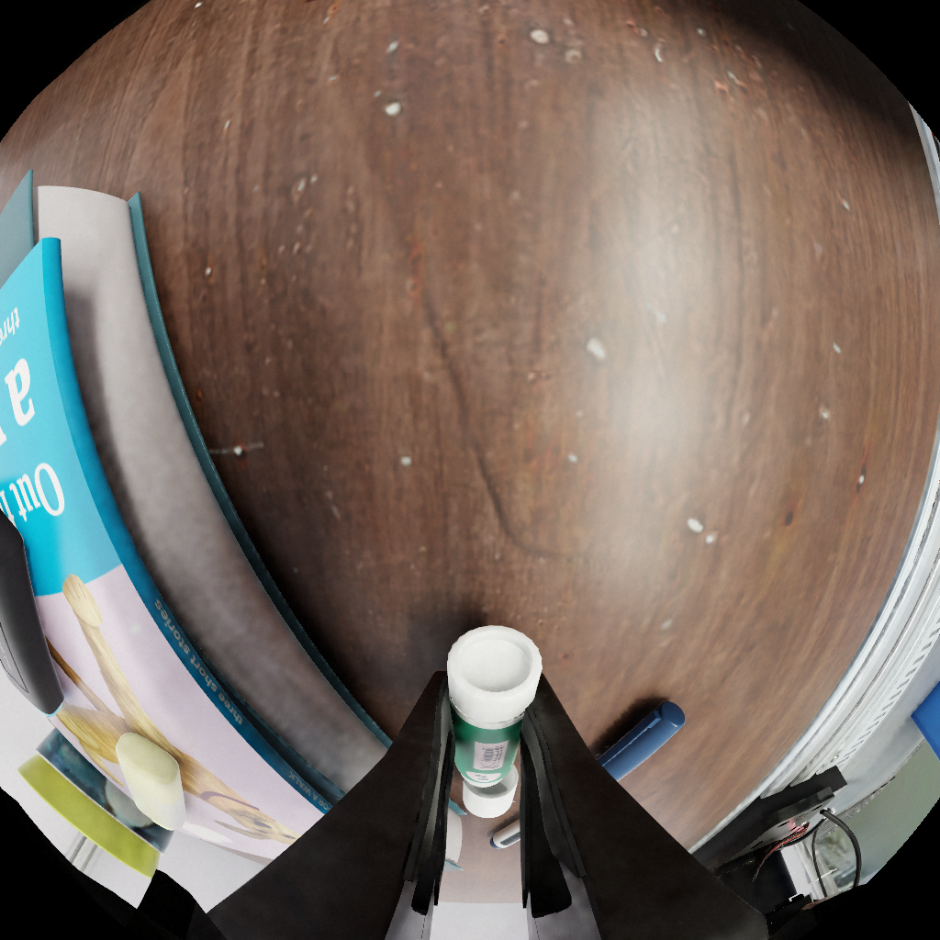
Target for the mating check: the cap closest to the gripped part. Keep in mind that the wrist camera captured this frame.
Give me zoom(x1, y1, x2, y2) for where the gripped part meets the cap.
zoom(350, 640, 560, 850)
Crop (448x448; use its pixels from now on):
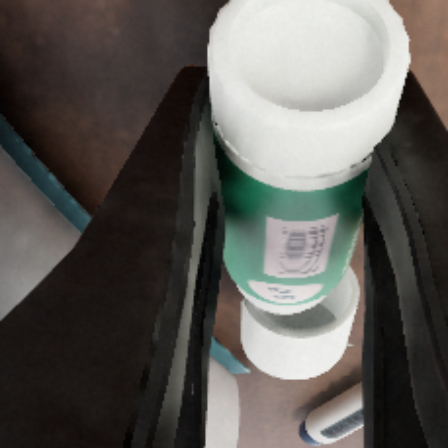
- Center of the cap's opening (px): (300, 289)
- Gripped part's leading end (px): (284, 275)
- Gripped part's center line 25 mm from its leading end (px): (290, 226)
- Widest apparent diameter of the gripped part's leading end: 92 px
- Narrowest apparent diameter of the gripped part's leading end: 79 px
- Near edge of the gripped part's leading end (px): (279, 315)
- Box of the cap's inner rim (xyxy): [250, 250, 350, 330]
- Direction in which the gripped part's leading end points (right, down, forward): [-0.01, 0.87, 0.49]
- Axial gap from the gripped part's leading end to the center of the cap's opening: 4.4 mm
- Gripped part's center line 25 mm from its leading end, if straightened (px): (291, 196)
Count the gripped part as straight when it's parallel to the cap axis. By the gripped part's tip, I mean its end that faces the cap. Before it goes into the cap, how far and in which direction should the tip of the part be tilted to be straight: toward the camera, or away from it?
12° toward the camera
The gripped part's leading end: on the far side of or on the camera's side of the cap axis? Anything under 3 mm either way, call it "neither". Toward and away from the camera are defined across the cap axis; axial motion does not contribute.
neither
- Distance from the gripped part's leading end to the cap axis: 3.0 mm
